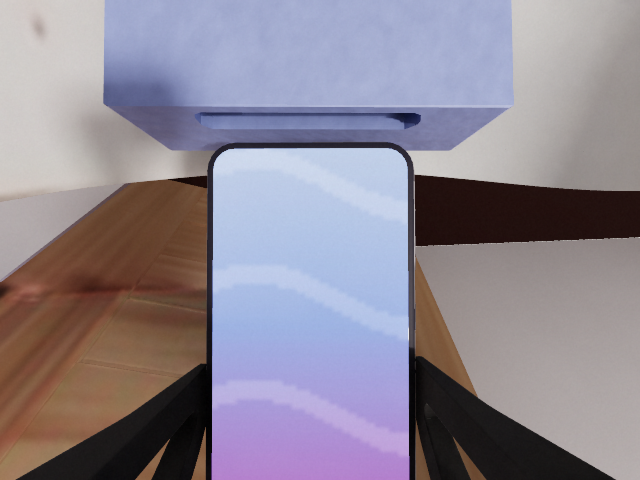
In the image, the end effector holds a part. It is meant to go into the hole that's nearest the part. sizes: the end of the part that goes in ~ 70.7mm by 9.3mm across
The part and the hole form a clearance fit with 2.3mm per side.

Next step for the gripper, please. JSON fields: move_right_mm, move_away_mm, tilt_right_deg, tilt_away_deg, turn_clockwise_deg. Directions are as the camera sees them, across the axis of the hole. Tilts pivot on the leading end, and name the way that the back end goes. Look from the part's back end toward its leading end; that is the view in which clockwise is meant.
{"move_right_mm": -0.5, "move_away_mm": -1.5, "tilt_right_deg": 1, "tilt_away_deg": -1, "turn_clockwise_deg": 2}
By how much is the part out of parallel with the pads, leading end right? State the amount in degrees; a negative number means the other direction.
0
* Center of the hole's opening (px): [309, 121]
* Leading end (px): [311, 143]
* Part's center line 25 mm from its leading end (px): [311, 215]
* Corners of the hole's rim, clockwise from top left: [189, 112], [425, 113], [412, 129], [205, 129]
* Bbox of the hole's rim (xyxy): [189, 112, 425, 129]
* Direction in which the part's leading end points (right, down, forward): [0.00, -1.00, 0.02]
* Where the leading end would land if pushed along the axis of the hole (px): [311, 123]
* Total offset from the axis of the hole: 1.6 mm
